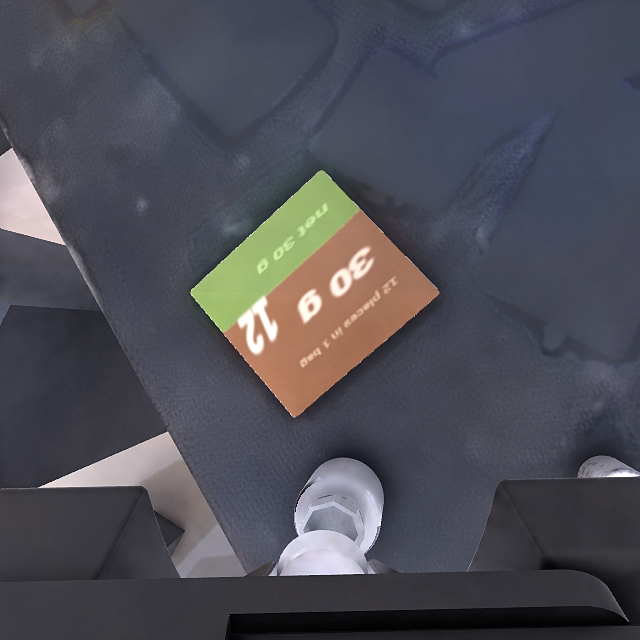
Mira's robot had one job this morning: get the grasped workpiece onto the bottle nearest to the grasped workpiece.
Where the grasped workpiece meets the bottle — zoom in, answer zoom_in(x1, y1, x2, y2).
zoom_in(240, 420, 440, 620)
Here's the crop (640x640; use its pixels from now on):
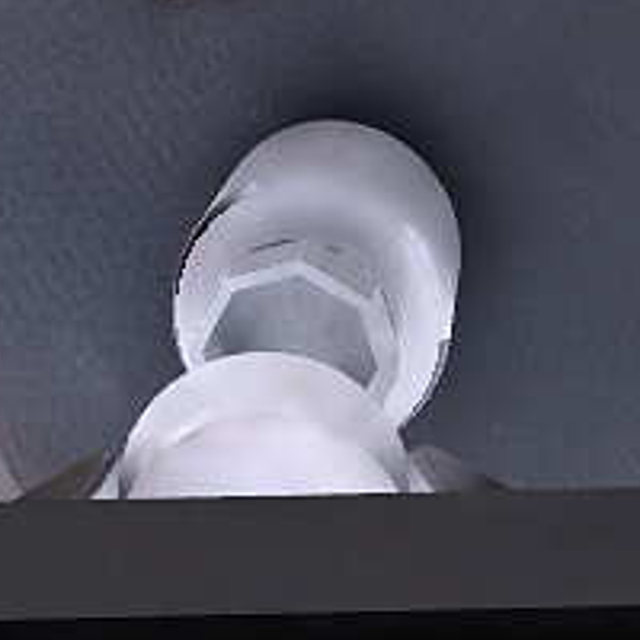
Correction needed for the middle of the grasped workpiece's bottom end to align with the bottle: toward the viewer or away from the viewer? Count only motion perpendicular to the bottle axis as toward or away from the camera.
Toward
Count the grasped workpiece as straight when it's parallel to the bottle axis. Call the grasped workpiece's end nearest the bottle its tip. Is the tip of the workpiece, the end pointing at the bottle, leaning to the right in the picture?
No
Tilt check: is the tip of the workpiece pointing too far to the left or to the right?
left
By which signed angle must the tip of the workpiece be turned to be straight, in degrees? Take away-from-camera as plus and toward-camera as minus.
+5.1°
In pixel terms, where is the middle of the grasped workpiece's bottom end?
(264, 480)
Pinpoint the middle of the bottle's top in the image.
(291, 365)
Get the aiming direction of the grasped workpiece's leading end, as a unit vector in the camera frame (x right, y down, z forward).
[0.00, -0.12, 0.99]
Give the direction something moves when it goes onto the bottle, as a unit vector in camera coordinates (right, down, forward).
[0.15, 0.02, 0.99]
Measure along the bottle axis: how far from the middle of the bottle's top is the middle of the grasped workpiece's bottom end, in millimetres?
19 mm
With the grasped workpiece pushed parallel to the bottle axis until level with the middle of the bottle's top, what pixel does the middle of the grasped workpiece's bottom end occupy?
(291, 394)
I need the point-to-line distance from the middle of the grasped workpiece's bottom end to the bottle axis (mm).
3 mm
